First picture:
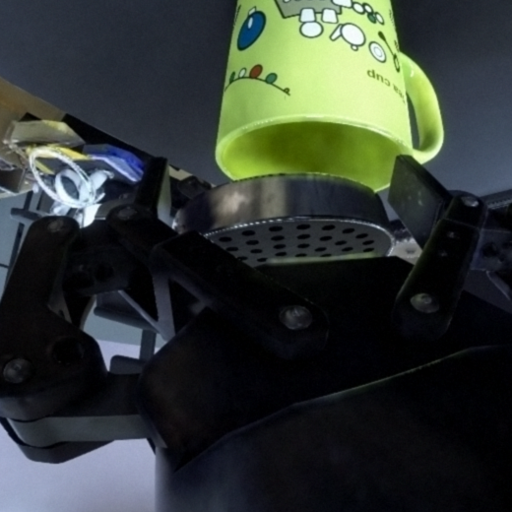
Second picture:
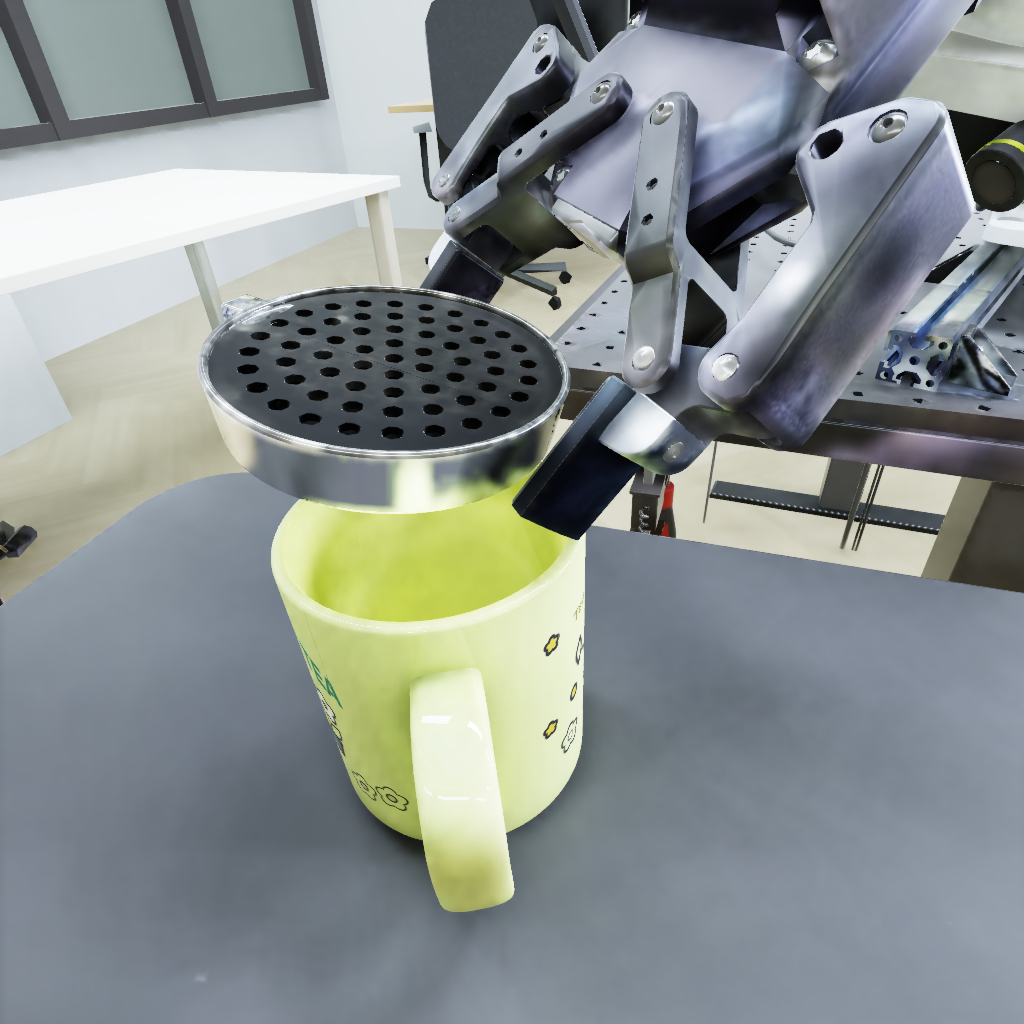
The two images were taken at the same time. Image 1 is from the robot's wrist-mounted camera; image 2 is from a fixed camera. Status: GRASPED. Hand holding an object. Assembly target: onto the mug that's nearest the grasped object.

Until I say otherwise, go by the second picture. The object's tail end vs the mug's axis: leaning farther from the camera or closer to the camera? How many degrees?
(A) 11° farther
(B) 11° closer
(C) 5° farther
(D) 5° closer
D
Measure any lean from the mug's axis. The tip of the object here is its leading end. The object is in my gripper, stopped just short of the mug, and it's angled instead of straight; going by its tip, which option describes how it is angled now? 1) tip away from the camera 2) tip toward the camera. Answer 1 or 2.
1
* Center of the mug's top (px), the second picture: (430, 517)
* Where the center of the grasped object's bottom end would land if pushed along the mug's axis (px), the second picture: (408, 493)
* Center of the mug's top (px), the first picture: (314, 167)
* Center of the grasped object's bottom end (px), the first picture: (278, 223)
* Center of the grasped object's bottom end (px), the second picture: (394, 414)
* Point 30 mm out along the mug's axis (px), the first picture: (313, 235)
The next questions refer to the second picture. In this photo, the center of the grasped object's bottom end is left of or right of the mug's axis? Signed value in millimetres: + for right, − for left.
-5
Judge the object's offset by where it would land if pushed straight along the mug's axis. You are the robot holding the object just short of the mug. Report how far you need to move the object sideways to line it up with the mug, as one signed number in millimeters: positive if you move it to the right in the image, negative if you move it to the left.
+5 mm
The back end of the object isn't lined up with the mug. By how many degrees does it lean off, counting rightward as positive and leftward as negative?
+9°
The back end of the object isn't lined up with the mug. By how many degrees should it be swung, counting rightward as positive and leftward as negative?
-9°
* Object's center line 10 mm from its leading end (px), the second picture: (394, 381)
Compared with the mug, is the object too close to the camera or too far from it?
Too far
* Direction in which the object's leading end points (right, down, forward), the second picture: [-0.12, 0.77, 0.62]
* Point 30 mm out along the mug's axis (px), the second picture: (414, 419)
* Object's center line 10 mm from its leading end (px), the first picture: (281, 245)
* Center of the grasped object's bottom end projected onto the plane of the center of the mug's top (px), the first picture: (281, 165)
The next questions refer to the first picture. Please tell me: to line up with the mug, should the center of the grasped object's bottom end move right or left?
Right
